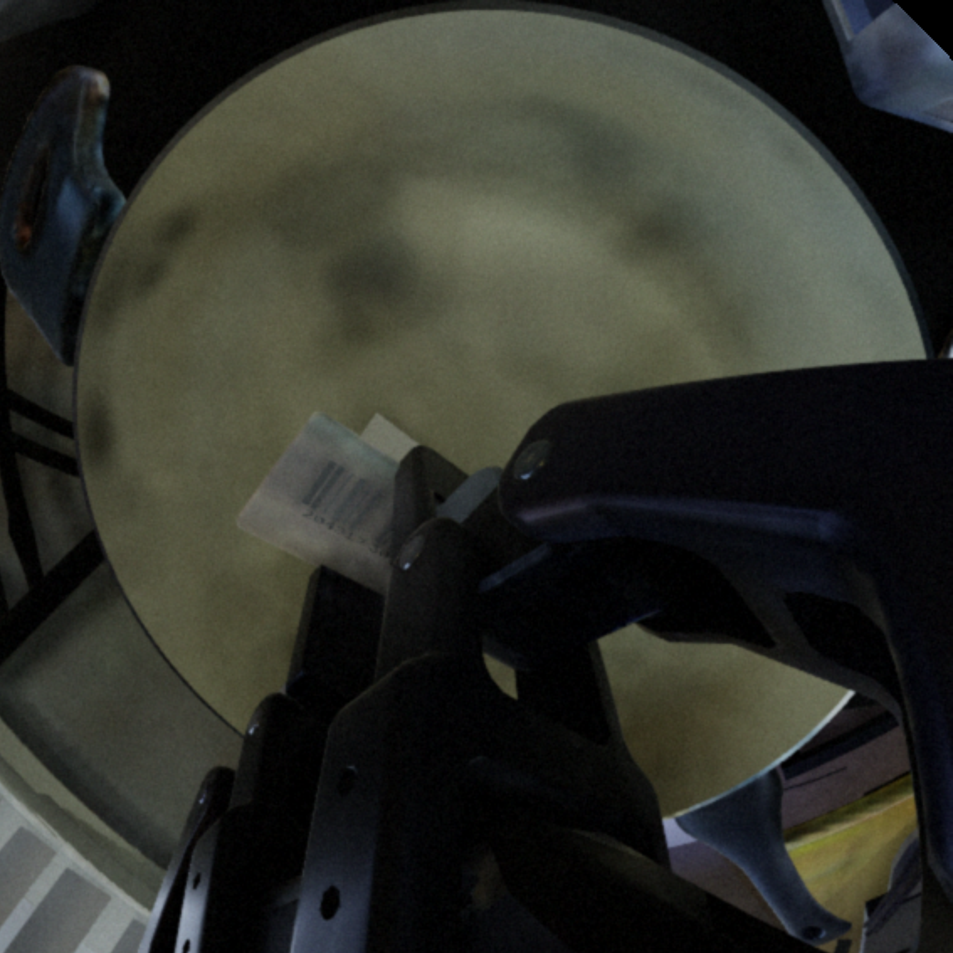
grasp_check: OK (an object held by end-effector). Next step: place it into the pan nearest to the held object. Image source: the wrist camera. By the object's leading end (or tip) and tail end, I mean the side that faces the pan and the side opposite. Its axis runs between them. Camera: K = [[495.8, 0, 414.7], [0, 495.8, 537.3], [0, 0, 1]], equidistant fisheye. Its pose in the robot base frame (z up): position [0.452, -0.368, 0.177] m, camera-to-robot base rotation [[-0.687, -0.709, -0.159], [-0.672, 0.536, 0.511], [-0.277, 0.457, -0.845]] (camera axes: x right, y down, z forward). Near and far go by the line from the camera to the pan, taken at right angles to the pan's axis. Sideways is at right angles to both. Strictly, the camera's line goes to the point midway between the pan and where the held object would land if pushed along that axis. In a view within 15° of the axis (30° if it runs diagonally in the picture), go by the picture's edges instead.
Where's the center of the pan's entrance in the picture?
(444, 564)
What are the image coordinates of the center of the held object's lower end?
(414, 545)
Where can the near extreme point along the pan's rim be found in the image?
(696, 61)
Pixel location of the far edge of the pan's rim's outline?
(321, 785)
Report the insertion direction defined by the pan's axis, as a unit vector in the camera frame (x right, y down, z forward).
[0.28, -0.46, 0.85]
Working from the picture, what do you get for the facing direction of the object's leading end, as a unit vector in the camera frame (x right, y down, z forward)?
[-0.11, -0.59, 0.80]
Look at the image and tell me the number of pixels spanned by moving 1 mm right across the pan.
3.9
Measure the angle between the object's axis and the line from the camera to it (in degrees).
38 deg
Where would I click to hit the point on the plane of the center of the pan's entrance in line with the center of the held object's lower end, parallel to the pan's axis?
(430, 518)
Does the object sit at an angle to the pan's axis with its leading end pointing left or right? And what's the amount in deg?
left, 24 deg
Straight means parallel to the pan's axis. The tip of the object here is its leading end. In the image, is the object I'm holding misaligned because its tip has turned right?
No
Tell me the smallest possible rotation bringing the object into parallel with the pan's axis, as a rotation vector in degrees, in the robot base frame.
[-9, 22, 0]
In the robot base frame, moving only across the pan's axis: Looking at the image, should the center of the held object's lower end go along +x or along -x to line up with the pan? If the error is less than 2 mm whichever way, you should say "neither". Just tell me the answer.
-x
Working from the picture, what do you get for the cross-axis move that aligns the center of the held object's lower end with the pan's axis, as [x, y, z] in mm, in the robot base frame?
[-11.6, 6.2, 0.0]
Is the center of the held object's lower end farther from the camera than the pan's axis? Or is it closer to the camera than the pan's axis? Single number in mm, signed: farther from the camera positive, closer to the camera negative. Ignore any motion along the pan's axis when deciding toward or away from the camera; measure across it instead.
-10.1
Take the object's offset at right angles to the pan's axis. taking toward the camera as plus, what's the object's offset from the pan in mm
+10.1 mm
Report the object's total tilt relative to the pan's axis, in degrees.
24 deg
